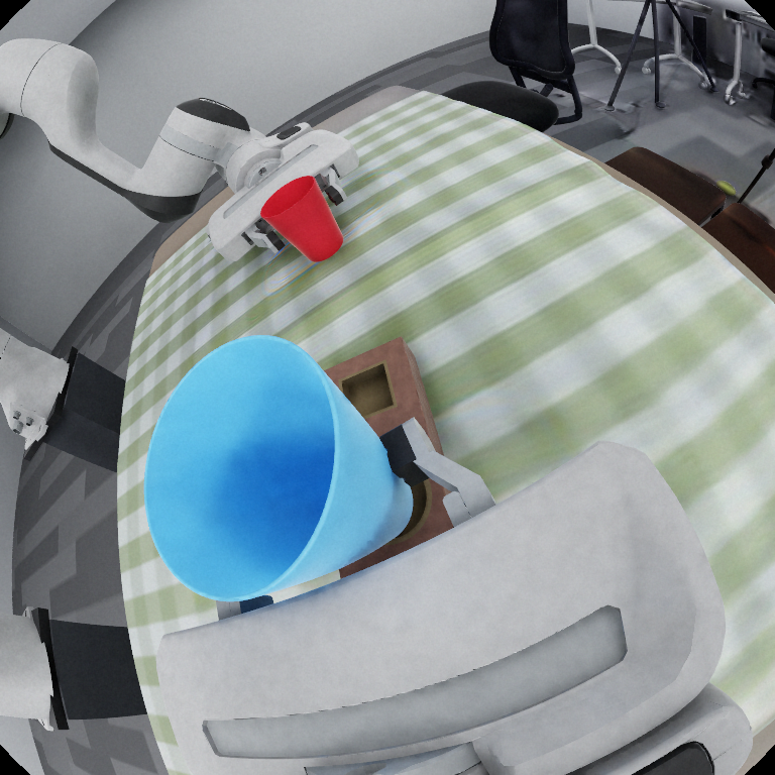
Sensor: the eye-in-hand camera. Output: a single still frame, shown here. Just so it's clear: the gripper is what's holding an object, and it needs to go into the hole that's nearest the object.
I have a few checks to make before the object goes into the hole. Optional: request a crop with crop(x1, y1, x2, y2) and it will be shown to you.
crop(200, 350, 510, 660)
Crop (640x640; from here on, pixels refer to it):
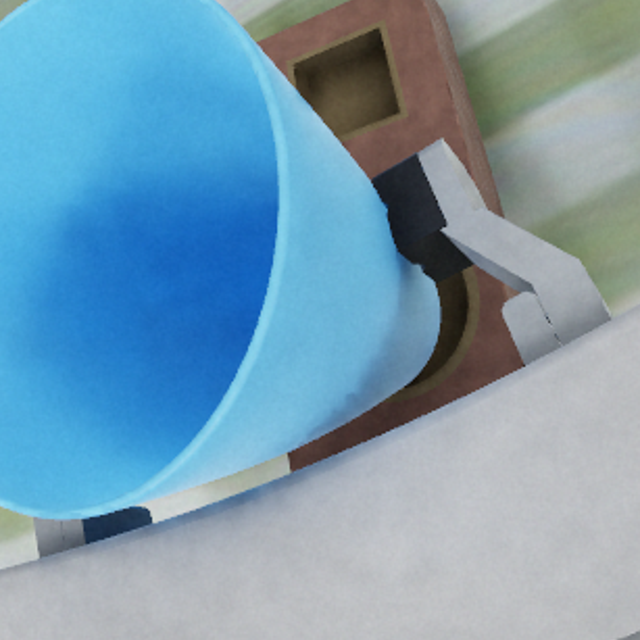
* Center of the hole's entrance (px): [387, 308]
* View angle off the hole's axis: 25 degrees
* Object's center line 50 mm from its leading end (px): [263, 293]

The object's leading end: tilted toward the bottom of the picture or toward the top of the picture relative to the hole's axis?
Up

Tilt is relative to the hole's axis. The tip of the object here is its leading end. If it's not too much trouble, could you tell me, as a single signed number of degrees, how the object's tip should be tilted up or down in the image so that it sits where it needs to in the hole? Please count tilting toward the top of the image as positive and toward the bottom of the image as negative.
-3°

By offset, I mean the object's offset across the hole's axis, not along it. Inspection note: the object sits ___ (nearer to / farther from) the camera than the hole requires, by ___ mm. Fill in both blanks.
Nearer to, 3 mm

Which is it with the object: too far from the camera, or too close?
Too close to the camera, 3 mm.
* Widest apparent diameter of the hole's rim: 165 px
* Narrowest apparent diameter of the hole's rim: 151 px
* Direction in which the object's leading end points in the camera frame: [0.35, 0.38, 0.86]
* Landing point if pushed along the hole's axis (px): [391, 328]

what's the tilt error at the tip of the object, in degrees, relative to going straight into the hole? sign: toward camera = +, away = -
-4°
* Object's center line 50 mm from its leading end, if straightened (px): [254, 277]
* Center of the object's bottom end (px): [361, 317]
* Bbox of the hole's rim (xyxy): [314, 227, 468, 390]
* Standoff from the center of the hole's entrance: 19 mm
